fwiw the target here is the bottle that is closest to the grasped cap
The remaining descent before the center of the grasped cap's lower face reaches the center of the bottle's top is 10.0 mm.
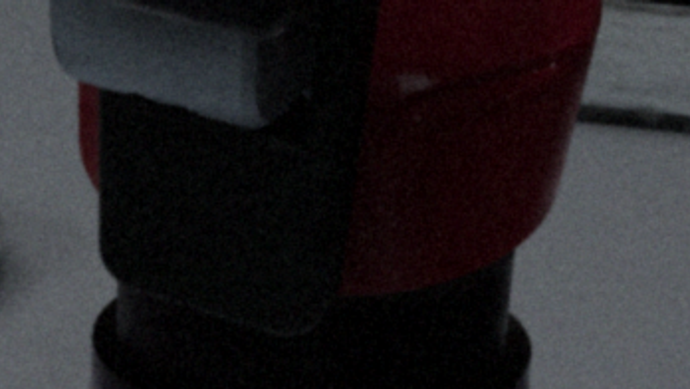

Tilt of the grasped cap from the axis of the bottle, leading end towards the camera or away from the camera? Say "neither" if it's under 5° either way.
away
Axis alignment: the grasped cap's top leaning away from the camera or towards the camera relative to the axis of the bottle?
towards
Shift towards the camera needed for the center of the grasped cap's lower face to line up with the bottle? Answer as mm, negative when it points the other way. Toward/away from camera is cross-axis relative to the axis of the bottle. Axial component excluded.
0.0
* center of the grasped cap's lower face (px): (319, 141)
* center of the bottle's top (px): (314, 233)
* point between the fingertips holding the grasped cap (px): (313, 169)
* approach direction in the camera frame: [0.00, 0.89, 0.45]
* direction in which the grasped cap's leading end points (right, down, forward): [-0.03, 0.70, 0.71]
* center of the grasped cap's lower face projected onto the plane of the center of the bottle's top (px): (315, 233)
